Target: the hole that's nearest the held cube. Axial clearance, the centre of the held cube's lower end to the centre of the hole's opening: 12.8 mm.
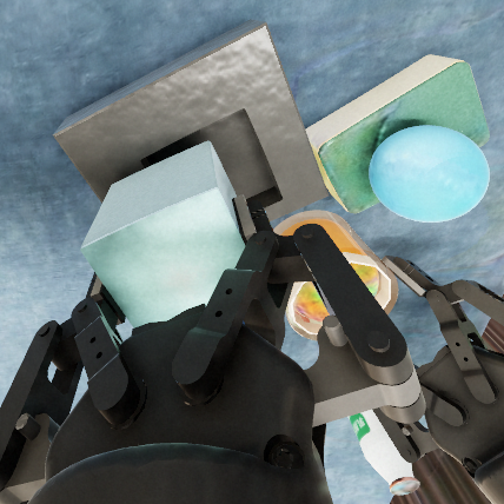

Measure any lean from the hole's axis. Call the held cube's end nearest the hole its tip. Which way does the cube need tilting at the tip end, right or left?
Left
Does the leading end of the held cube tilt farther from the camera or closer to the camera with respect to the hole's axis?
Farther
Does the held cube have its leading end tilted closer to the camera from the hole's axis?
No
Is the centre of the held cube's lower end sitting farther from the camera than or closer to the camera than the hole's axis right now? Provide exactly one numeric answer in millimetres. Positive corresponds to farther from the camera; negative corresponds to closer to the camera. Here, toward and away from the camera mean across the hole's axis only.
6.9
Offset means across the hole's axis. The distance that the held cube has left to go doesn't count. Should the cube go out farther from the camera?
No
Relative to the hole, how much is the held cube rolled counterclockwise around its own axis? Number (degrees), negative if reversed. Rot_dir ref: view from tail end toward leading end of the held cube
-0.6
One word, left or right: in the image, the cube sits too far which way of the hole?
left
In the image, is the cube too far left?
Yes
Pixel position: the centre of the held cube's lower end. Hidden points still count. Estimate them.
[183, 206]
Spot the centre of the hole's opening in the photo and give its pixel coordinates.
[214, 180]
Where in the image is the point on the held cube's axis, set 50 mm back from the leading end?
[181, 253]
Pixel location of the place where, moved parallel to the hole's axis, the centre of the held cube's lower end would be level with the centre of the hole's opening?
[181, 196]
